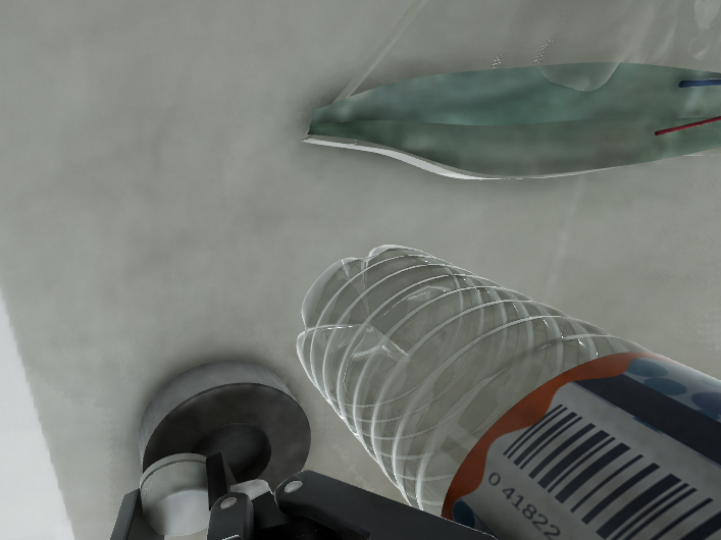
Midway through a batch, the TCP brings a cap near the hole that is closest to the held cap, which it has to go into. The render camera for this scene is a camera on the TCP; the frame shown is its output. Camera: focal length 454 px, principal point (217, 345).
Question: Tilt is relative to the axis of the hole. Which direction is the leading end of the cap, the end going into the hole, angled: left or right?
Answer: right
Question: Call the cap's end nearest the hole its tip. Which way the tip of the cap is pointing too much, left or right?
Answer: It points too much to the right.
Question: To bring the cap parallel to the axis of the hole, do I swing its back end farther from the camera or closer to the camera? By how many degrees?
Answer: closer, 9 deg
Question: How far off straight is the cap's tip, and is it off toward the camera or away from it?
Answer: 9°, toward the camera
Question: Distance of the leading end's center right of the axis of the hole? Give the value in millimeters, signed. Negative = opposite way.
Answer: -21.6
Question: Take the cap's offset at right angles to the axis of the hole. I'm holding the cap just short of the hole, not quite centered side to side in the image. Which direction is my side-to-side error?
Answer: Leftward.
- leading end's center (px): (179, 479)
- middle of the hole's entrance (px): (230, 458)
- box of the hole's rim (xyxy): [187, 422, 271, 491]
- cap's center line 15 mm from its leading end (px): (185, 513)
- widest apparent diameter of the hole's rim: 87 px
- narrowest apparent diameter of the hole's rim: 65 px
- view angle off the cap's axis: 53 deg
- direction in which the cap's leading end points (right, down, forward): [-0.21, -0.58, 0.79]
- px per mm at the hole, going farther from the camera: 1.9
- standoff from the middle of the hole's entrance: 5.6 mm
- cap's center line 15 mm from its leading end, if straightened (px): (186, 509)
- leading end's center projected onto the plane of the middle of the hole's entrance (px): (177, 470)
